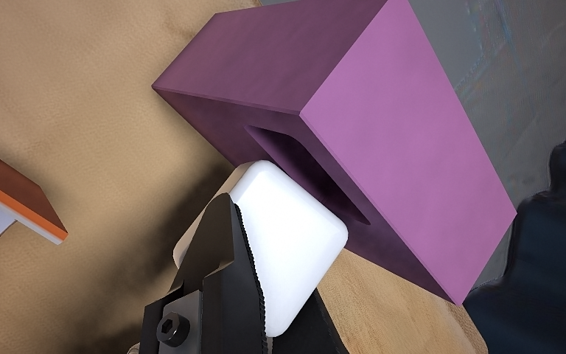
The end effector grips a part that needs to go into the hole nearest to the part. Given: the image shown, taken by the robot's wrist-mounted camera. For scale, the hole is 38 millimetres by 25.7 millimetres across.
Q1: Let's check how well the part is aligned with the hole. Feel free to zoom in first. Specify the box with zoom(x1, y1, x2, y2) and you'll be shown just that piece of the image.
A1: zoom(190, 80, 430, 320)
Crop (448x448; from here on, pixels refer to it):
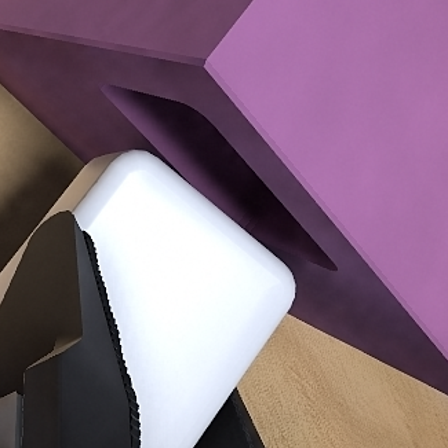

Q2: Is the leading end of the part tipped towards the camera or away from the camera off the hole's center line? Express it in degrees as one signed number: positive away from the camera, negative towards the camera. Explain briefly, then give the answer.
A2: If it were straight, the part would be seen about 78° from end-on
It's seen about 78° from end-on
Its rear end leans 78 - 78 = 0°
Answer: 0

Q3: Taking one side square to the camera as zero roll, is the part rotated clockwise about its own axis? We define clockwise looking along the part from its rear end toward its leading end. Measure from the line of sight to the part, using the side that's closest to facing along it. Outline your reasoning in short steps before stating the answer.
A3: Across its leading end, its midline runs from [126, 144] to [275, 269]
Square to the camera, that would run from [121, 149] to [284, 269]
So it's rolled about 16° clockwise
Answer: yes

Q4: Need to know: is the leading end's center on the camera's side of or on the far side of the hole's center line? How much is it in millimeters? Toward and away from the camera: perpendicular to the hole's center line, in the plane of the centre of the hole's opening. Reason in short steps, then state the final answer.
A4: Leading end at [202, 208], hole at [218, 178]
Gap along the axis ≈ 1.9 mm
Pushed straight in, it lands at [209, 199]
Its miss has a component of 21.8 px away from the camera
Scale that way ≈ 1.53 px/mm
Offset = 21.8 / 1.53 = 14.2 mm
Answer: far side, 14.2 mm

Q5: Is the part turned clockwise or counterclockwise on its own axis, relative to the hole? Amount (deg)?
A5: counterclockwise, 22°

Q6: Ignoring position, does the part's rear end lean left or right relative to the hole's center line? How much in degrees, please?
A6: 0°

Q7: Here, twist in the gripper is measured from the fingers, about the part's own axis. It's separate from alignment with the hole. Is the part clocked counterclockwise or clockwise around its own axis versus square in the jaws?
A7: counterclockwise

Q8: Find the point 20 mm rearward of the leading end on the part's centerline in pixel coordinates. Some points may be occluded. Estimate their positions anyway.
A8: [126, 311]

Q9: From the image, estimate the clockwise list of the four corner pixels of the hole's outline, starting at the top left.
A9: [90, 79], [197, 106], [346, 277], [233, 229]

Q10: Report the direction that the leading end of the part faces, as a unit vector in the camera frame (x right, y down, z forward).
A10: [0.59, -0.78, 0.21]

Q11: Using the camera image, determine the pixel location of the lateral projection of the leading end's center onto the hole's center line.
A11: [210, 189]

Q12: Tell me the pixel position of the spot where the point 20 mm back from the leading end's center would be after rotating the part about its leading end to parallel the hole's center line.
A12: [125, 311]
